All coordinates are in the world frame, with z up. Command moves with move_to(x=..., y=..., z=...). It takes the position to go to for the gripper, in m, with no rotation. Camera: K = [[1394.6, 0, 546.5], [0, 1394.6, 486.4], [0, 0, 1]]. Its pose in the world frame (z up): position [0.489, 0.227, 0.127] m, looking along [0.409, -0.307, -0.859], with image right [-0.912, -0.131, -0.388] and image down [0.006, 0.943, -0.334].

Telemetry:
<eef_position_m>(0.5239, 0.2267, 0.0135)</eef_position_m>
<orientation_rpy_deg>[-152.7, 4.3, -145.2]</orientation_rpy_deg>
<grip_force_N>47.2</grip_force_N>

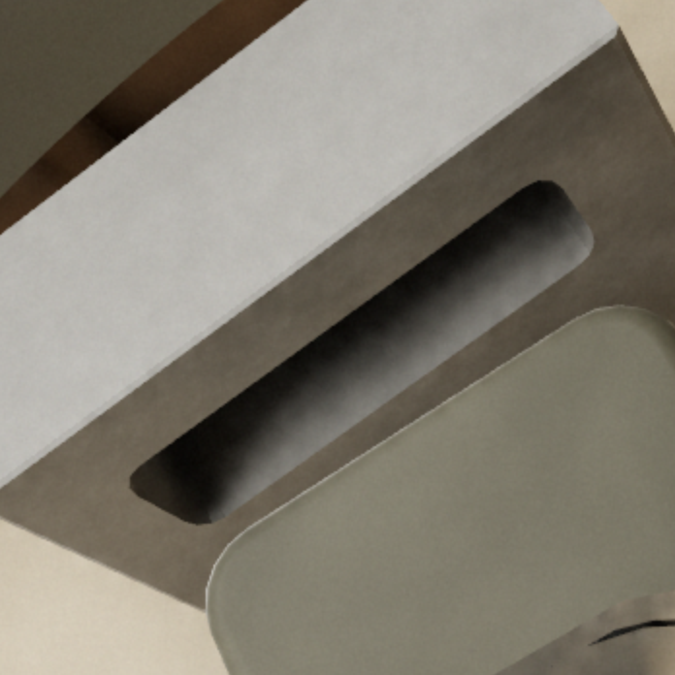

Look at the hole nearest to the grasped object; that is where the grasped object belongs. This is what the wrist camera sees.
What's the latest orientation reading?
[-152.7, 4.3, -145.2]
